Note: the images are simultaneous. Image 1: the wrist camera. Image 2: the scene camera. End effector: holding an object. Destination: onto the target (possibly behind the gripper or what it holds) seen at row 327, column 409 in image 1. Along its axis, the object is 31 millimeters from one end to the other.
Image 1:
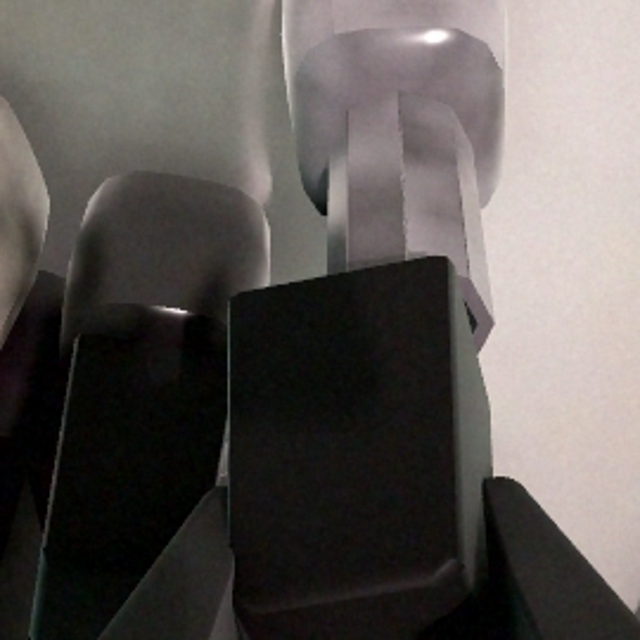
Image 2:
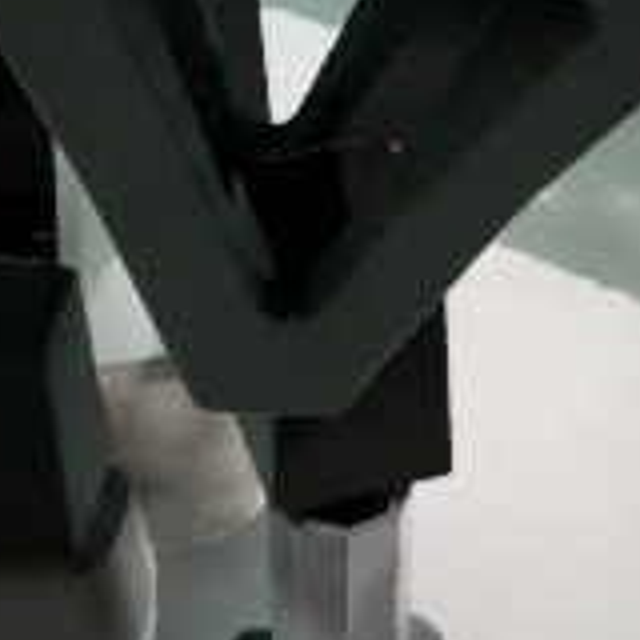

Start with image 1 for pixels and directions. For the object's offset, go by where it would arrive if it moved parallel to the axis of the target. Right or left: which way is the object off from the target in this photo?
It's off to the left.
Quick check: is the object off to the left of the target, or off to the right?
It's off to the left.
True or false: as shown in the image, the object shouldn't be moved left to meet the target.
True
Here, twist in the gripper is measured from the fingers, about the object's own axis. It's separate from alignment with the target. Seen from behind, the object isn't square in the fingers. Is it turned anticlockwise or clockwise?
anticlockwise
